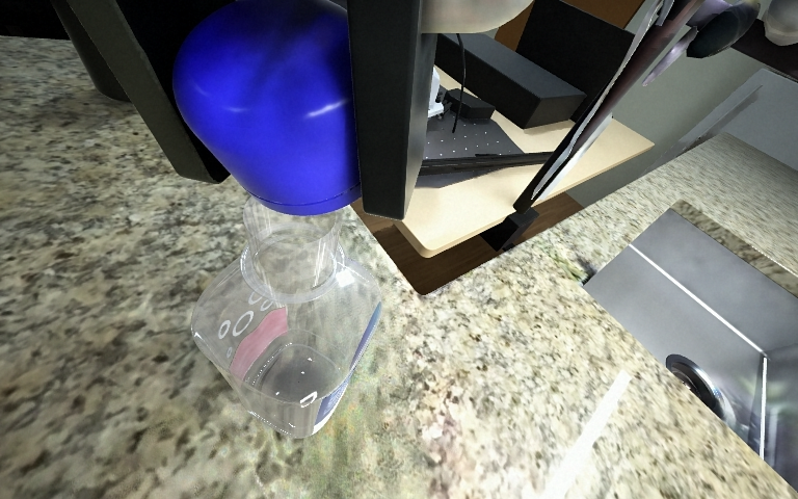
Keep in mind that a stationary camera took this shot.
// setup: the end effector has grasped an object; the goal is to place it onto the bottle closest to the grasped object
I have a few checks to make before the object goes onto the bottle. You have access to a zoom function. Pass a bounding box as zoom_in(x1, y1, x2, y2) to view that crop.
zoom_in(100, 0, 540, 440)
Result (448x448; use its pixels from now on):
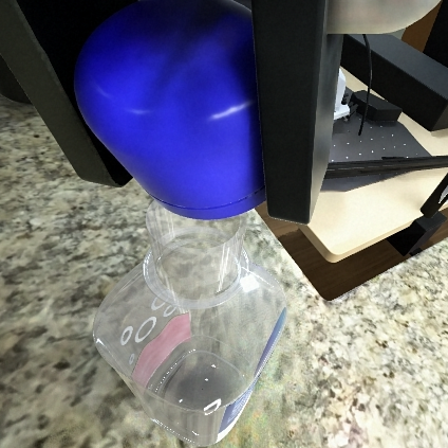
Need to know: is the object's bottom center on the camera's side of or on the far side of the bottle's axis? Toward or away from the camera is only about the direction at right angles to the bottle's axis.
Camera's side
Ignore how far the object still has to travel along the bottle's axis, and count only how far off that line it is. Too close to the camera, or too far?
Too close.
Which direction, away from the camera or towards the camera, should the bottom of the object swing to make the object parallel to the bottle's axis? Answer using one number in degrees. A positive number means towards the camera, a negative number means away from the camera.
+16
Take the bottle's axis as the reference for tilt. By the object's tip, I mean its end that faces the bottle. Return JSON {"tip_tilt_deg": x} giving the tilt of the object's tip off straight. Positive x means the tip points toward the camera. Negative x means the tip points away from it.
{"tip_tilt_deg": -16}
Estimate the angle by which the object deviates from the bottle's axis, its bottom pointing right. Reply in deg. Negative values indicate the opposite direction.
+20
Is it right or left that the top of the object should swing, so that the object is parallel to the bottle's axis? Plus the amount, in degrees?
Right, 20°
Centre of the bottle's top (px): (198, 217)
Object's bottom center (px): (218, 152)
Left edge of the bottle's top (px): (145, 214)
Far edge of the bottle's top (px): (200, 186)
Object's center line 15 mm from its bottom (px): (186, 82)
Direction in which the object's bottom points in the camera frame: [0.03, 0.35, 0.94]
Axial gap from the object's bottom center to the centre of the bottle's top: 23.7 mm
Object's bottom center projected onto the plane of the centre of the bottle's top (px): (214, 231)
